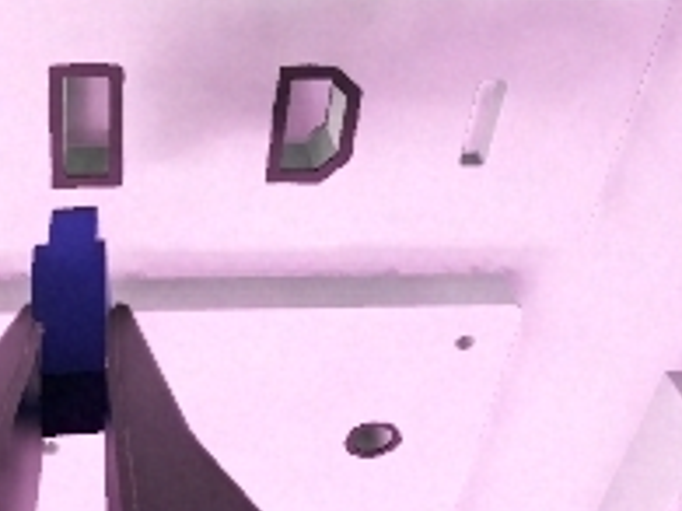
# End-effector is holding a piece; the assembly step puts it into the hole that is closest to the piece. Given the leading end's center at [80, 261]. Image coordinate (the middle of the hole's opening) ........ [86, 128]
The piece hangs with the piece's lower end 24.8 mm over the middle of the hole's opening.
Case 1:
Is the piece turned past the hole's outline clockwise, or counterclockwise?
counterclockwise
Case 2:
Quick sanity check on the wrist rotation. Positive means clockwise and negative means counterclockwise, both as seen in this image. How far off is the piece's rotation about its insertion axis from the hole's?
-5°
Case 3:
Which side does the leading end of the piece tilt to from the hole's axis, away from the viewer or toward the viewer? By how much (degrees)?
Away, 5°
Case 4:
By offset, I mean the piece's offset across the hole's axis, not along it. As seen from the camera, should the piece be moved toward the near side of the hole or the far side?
near
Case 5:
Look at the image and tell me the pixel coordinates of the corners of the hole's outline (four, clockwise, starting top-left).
[61, 76], [109, 76], [109, 177], [64, 177]
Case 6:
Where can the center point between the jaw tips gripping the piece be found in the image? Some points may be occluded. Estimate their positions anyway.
[73, 323]
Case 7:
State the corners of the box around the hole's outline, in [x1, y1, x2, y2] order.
[61, 76, 109, 177]
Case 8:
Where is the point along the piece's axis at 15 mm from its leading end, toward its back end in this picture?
[76, 334]
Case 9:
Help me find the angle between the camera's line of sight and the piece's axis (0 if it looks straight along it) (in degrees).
37°
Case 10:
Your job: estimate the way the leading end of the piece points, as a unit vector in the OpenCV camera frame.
[-0.06, -0.45, 0.89]
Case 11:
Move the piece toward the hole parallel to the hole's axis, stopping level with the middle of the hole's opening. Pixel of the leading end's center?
[84, 158]
